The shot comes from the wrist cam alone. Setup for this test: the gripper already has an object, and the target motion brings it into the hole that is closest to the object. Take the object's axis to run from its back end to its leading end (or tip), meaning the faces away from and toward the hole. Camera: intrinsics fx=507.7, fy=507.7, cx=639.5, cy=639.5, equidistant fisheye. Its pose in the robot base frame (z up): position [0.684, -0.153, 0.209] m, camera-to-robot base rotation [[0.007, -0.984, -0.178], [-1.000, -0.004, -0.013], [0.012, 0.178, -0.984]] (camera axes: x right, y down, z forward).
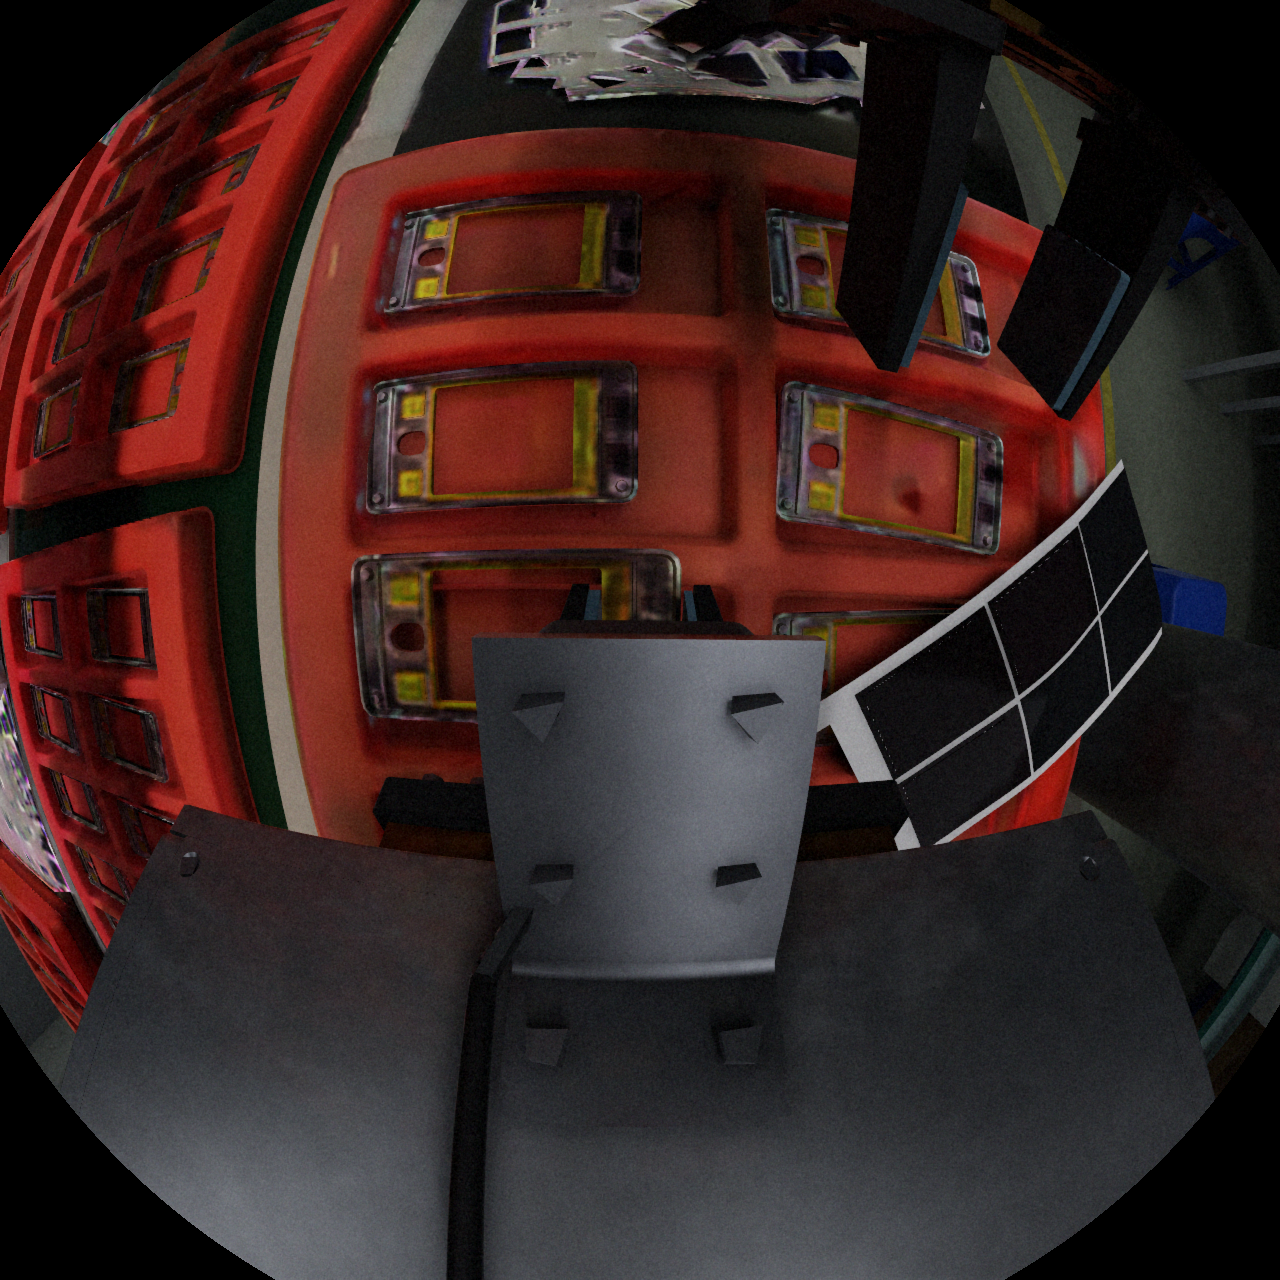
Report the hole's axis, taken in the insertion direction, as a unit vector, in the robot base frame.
[0.00, 0.00, -1.00]
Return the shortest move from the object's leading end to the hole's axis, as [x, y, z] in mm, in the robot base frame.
[-17.8, -2.5, 0.0]
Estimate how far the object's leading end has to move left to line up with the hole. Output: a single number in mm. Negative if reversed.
-2
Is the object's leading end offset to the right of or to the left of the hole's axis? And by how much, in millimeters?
2 mm left
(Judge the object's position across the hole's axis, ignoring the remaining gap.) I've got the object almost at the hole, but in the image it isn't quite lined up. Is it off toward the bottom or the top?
top
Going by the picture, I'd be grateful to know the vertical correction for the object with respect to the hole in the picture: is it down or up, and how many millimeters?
Down, 18 mm
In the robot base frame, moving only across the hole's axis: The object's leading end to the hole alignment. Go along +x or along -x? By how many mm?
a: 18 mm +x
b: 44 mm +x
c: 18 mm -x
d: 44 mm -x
c
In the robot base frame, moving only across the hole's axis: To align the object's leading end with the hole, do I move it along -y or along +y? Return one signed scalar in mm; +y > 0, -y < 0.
-2
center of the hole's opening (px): (529, 684)
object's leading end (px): (507, 636)
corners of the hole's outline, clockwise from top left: (347, 584), (735, 582), (724, 779), (367, 766)
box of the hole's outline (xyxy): [347, 582, 735, 779]
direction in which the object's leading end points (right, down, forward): [0.00, -0.18, 0.98]
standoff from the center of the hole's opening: 15 mm
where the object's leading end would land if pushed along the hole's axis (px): (519, 628)
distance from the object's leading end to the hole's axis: 18 mm
